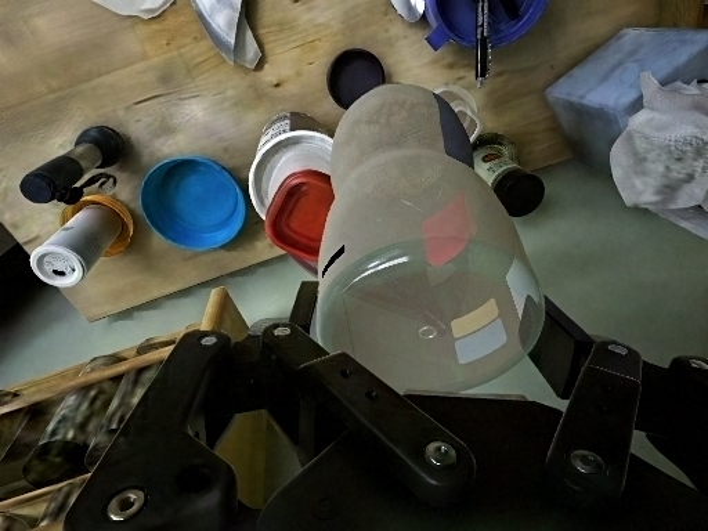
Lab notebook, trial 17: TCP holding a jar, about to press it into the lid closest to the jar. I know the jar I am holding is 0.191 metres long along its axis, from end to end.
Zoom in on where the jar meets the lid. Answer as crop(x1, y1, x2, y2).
crop(268, 0, 708, 440)
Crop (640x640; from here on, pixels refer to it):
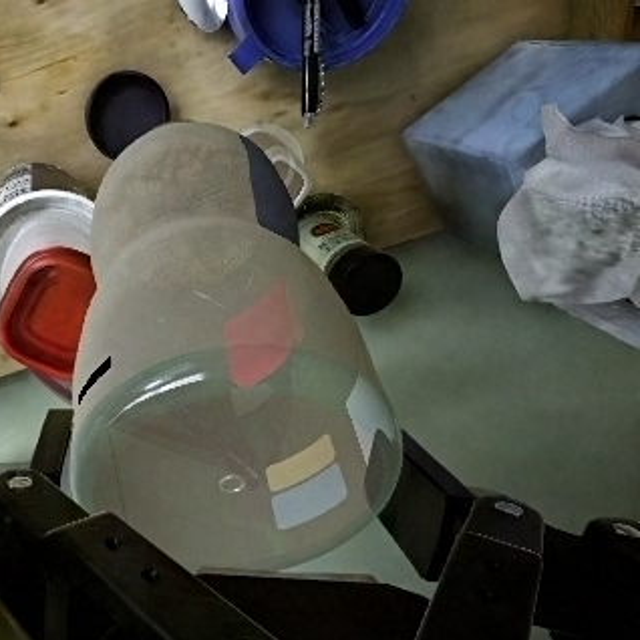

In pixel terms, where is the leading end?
(180, 181)

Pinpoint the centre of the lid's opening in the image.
(128, 118)

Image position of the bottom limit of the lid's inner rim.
(128, 160)

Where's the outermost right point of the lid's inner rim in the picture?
(167, 118)

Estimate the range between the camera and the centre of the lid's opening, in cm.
49.1 cm

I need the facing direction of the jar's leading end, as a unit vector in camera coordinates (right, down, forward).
[0.01, -0.67, 0.74]

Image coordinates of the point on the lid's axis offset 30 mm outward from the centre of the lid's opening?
(134, 123)

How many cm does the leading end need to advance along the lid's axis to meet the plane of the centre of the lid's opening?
Unclear from nearly end-on: roughly 15.30 to 20.30 cm. A side view would help.

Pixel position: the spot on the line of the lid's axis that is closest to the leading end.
(186, 168)

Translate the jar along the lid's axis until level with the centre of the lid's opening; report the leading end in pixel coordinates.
(125, 126)

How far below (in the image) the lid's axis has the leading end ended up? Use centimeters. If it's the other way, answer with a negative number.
0.56

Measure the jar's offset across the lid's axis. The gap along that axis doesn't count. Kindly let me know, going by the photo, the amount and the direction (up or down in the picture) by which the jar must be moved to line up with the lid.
Up, 5.6 mm

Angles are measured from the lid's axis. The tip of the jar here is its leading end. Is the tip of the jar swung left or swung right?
It's swung right.

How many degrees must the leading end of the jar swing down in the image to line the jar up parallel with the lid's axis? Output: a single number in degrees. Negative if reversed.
11
